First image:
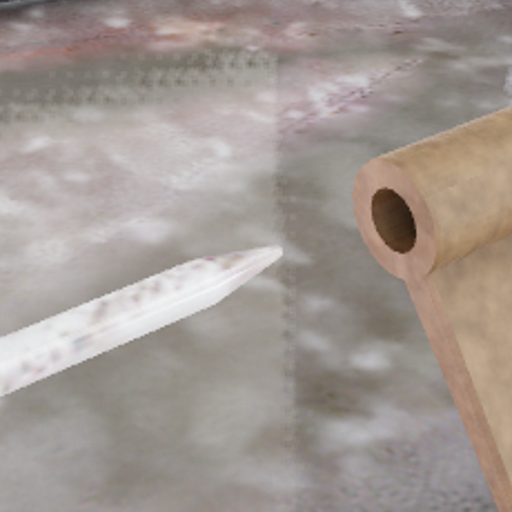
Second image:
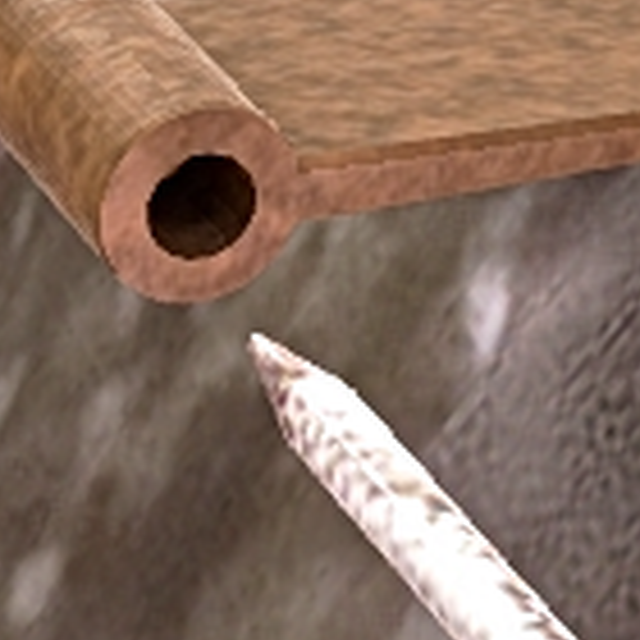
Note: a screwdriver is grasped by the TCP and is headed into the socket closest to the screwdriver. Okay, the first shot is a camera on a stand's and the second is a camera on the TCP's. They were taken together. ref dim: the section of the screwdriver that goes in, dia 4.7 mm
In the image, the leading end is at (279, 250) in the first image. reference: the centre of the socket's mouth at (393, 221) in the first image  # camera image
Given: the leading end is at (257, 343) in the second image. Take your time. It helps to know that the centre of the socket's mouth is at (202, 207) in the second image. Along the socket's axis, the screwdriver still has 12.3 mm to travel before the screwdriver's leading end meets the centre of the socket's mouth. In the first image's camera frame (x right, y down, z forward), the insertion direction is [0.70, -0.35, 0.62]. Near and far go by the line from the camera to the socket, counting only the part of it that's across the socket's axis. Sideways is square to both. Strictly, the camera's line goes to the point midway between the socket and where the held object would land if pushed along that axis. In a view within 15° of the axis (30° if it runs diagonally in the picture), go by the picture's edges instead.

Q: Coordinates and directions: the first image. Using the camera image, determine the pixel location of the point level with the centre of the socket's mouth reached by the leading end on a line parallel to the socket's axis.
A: (372, 212)

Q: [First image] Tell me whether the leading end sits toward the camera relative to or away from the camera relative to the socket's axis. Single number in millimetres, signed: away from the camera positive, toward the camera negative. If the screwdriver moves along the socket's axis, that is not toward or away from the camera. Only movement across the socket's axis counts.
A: +3.0

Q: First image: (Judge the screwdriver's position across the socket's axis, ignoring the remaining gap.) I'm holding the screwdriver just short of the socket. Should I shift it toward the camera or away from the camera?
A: I should shift it toward the camera.

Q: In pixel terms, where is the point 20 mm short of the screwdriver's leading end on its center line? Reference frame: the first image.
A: (102, 323)

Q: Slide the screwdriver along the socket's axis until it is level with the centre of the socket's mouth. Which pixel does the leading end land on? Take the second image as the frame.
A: (177, 254)

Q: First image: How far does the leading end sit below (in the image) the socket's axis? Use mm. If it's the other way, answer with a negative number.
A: -1.7

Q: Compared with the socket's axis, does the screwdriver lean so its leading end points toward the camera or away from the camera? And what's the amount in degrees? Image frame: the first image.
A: toward, 1°

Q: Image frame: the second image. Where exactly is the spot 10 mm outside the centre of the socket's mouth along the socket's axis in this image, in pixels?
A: (267, 278)

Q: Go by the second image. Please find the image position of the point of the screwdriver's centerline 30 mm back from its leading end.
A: (480, 605)

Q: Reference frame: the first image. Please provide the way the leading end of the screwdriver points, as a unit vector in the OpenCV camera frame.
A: [0.71, -0.35, 0.61]

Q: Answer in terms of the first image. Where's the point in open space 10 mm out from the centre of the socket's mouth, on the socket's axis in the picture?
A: (317, 253)

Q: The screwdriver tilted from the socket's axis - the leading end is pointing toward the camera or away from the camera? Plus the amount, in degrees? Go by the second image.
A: toward, 1°
